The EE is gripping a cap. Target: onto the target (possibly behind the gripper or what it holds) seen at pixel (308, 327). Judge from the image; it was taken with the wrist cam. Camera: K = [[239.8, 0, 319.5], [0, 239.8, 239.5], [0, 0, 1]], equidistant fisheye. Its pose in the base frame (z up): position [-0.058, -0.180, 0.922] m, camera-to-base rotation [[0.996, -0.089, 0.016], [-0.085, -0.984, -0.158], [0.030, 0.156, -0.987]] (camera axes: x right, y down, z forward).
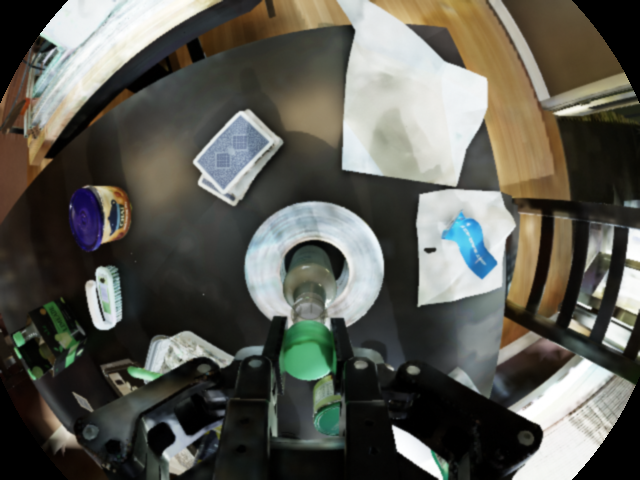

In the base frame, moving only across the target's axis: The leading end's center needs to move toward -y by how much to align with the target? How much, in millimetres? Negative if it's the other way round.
+6

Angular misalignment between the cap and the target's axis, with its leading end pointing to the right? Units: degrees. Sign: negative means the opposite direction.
-1

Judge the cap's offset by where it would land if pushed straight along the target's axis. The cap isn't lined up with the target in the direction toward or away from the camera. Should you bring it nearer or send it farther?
Farther

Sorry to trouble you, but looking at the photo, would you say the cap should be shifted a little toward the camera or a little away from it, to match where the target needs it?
away

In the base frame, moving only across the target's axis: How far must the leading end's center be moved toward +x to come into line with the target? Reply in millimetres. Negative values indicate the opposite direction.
-1

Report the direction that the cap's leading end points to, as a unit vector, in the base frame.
[-0.01, 0.01, -1.00]

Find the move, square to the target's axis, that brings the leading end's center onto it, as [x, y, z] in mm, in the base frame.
[-0.8, -5.7, 0.0]

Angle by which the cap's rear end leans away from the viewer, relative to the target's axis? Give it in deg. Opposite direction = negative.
+1

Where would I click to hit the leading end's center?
[308, 340]

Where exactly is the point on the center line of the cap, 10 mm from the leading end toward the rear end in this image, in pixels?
[308, 351]

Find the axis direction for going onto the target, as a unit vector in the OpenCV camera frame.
[-0.03, -0.16, 0.99]

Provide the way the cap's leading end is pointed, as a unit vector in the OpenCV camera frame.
[-0.04, -0.17, 0.98]

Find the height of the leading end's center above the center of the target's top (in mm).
25

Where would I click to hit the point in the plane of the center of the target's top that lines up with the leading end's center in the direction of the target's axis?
[309, 318]
